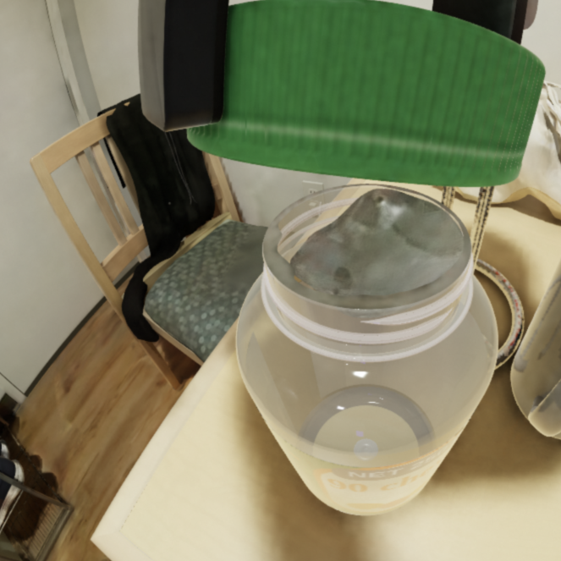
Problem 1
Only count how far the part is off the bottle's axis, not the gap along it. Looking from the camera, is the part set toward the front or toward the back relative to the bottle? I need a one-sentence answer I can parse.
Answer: It is set toward the front.

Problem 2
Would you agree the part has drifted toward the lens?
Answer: Yes

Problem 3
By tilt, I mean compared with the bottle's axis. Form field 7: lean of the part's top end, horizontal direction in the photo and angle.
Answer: Right, 8°

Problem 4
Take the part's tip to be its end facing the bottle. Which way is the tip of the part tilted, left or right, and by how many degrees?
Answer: Left, 8 degrees

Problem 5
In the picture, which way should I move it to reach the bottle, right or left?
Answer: right

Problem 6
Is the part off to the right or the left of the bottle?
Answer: It's off to the left.

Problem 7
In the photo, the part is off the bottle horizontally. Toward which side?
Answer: The left side

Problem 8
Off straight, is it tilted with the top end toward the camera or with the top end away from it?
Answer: Top away

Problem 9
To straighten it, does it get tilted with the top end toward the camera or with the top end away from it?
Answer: Top toward
